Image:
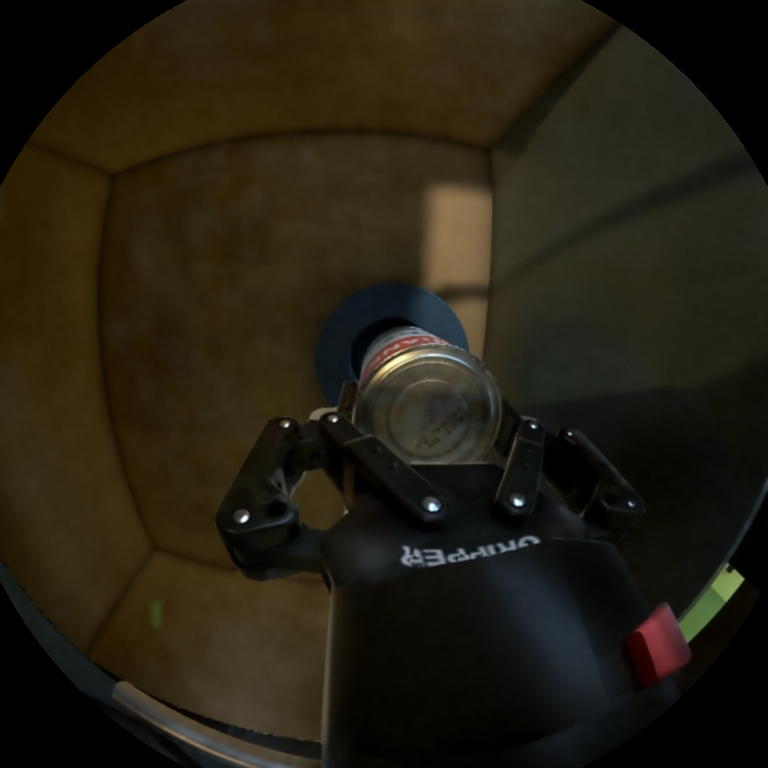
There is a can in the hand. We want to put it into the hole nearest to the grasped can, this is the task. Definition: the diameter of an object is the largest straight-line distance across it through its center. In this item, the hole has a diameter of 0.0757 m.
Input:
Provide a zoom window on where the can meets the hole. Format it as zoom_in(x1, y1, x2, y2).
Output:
zoom_in(330, 250, 520, 440)
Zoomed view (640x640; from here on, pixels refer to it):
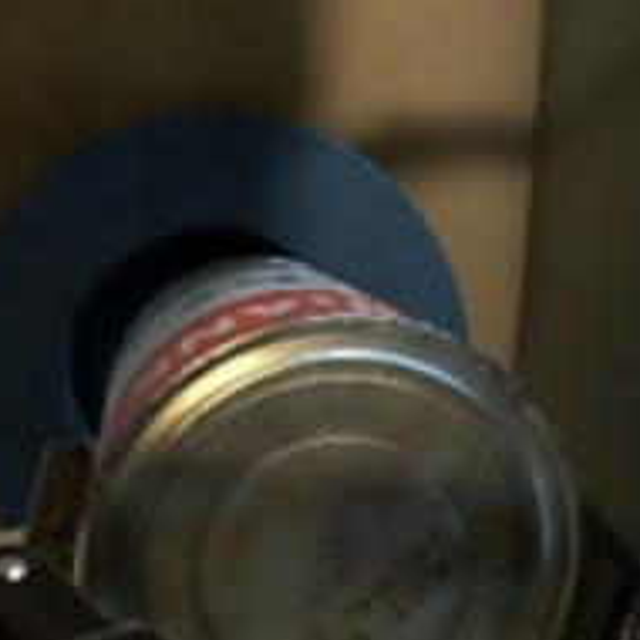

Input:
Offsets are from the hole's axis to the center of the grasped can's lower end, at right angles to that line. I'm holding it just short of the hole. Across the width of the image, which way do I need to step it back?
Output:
To the left.

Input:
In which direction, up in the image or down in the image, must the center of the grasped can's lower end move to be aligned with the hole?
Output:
up

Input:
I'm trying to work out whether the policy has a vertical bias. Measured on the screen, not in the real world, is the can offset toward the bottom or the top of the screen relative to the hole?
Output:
Bottom

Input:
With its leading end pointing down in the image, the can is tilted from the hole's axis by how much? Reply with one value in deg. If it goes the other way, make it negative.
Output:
0

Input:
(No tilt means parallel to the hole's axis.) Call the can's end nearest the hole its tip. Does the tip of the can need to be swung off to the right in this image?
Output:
No.

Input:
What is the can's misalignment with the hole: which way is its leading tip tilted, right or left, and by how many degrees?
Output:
Right, 2 degrees
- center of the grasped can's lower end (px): x=257, y=409
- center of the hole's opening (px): x=215, y=379
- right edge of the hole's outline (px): x=364, y=378
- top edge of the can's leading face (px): x=259, y=257
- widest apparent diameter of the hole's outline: 302 px
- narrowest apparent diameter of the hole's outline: 294 px
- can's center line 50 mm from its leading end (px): x=284, y=463
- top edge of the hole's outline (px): x=216, y=226
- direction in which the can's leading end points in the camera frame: [-0.03, -0.26, 0.97]
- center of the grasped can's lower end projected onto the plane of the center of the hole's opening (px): x=255, y=406
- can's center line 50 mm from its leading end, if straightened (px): x=290, y=461
